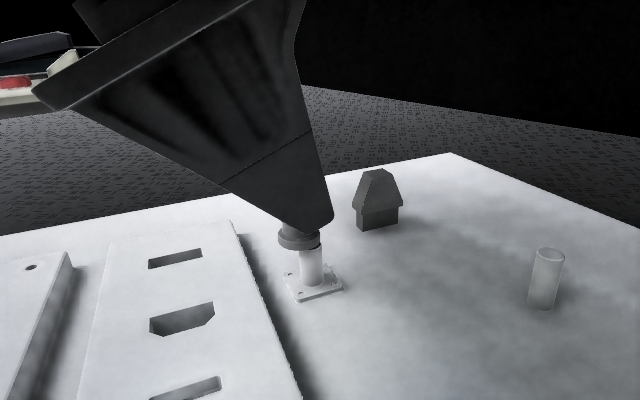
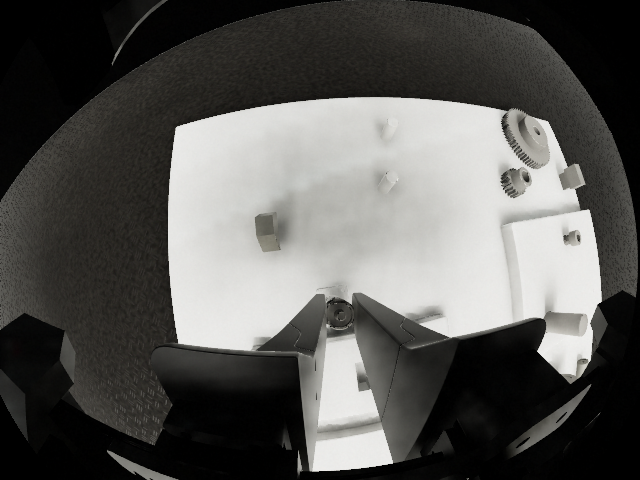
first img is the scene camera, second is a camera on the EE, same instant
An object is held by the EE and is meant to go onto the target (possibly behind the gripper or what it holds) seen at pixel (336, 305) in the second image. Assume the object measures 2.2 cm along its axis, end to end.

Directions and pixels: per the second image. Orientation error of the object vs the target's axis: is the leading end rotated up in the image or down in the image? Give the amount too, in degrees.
Down, 4 deg
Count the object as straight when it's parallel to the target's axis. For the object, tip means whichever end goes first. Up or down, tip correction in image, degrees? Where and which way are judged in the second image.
Up 4°
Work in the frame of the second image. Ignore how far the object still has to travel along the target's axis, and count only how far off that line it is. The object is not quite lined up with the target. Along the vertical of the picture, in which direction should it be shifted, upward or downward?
Upward
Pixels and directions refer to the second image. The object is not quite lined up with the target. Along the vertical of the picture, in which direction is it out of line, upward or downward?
Downward
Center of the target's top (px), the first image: (309,244)
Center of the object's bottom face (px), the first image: (299,240)
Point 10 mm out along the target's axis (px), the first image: (307,218)
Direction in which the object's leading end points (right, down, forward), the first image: [-0.01, 0.92, 0.39]
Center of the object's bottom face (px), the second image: (336,312)
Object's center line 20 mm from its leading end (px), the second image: (341,315)
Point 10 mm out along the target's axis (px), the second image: (338,307)
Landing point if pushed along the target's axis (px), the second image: (336,312)
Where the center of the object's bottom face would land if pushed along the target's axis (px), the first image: (299,246)
